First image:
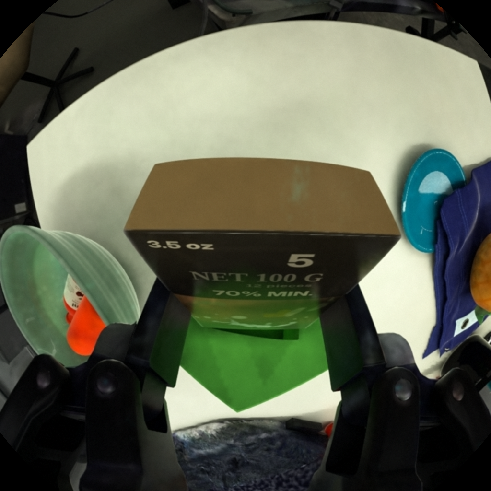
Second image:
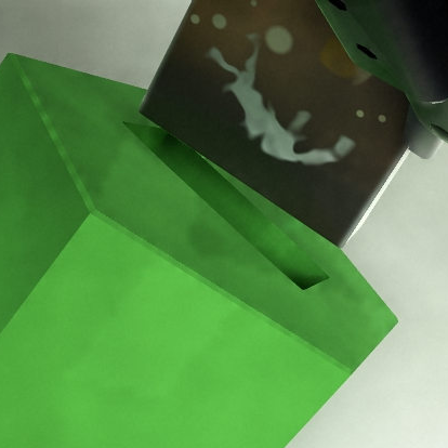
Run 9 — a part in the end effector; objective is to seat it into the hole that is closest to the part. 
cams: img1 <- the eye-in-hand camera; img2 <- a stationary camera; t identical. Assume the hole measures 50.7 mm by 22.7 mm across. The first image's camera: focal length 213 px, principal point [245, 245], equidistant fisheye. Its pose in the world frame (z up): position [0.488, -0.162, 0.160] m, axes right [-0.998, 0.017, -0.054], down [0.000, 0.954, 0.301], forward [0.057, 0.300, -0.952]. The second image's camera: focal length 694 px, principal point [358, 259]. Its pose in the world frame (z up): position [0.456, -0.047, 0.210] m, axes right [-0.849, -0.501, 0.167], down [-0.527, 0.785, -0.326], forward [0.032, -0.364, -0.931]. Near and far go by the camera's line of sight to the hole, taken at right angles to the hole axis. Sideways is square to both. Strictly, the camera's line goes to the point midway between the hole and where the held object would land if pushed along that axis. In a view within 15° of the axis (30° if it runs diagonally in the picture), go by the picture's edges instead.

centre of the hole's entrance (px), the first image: [252, 314]
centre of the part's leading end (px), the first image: [254, 309]
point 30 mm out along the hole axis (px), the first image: [263, 288]
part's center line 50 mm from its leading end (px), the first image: [261, 256]
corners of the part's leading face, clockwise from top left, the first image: [206, 288], [303, 289], [306, 329], [202, 327]
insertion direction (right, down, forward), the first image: [-0.12, 0.61, 0.78]
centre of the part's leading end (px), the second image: [254, 174]
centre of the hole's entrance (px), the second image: [231, 203]
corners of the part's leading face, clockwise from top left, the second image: [134, 111], [179, 107], [359, 229], [340, 250]
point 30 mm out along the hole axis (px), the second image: [319, 92]
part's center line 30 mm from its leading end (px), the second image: [327, 48]
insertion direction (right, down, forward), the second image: [-0.64, 0.73, 0.22]
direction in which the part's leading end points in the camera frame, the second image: [-0.53, 0.79, 0.31]
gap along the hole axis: 8 mm
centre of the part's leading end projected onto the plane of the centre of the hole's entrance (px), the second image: [231, 203]
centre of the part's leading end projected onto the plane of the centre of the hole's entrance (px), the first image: [252, 314]
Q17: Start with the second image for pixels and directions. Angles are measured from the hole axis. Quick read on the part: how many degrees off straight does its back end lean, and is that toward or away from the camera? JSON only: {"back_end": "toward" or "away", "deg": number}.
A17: {"back_end": "toward", "deg": 4}
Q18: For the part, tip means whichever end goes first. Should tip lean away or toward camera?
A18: toward
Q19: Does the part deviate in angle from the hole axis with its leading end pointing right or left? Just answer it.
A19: right
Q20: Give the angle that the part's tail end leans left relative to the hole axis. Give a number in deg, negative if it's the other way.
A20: 8
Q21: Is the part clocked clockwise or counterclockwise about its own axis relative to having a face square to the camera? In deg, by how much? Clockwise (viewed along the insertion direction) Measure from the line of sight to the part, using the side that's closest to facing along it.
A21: clockwise, 12°
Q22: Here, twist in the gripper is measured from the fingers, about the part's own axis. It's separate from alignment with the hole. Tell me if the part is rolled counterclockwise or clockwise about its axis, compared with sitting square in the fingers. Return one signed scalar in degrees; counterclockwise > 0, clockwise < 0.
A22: 1
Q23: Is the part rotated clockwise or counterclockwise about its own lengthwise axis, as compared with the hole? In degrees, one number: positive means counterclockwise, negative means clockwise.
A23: 7
